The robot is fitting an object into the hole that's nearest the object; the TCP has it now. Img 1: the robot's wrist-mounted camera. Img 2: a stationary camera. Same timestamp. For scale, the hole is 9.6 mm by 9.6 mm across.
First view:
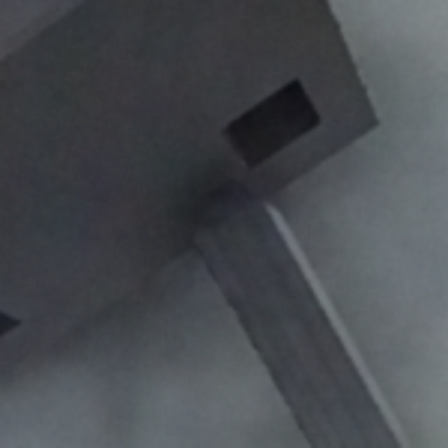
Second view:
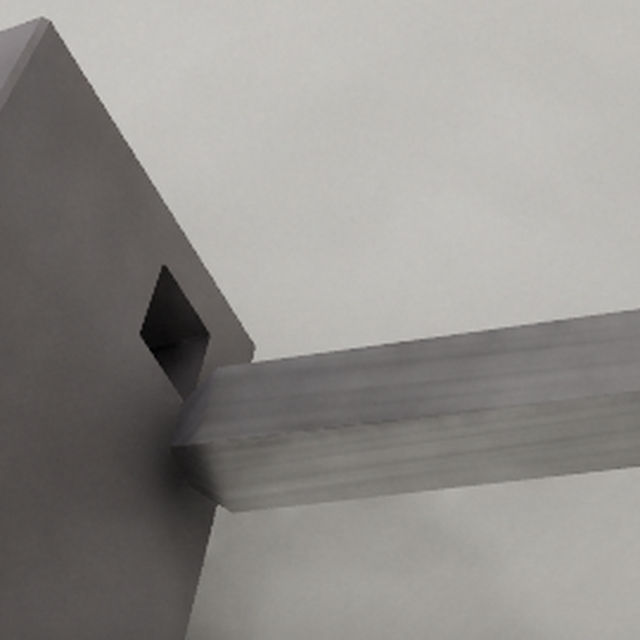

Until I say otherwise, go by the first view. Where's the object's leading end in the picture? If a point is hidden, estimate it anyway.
[219, 195]
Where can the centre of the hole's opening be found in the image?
[272, 126]
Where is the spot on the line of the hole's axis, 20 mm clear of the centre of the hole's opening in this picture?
[365, 290]
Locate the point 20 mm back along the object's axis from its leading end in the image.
[311, 356]
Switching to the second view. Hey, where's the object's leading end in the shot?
[183, 444]
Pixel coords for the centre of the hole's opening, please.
[176, 334]
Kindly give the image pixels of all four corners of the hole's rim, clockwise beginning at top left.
[163, 261], [210, 335], [189, 410], [138, 334]
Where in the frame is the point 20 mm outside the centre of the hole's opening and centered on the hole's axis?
[372, 279]
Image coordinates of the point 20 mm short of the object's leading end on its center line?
[400, 417]
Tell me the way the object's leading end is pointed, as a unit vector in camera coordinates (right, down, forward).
[-0.95, 0.19, 0.23]
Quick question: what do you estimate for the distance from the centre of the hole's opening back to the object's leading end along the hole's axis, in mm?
0.5 mm
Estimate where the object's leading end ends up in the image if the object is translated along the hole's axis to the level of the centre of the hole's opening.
[178, 445]
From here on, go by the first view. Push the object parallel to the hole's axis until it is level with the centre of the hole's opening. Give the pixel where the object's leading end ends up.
[217, 191]
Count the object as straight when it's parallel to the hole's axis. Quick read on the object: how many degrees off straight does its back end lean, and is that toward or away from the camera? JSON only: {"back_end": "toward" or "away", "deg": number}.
{"back_end": "away", "deg": 8}
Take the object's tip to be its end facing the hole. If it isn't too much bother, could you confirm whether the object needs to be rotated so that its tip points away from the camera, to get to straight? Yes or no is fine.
Yes
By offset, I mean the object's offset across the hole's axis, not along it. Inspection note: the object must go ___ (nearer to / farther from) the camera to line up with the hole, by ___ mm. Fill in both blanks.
Nearer to, 5.4 mm
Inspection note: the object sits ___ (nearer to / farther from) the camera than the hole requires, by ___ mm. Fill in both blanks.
Farther from, 5.4 mm
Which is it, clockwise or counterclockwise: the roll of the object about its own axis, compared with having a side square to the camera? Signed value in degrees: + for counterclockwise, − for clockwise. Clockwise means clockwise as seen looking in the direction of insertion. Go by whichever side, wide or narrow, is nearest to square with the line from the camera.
10
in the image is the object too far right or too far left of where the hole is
too far left
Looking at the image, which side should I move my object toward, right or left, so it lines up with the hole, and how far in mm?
Right, 8.7 mm
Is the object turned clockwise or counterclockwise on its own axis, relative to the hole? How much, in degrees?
Counterclockwise, 3°
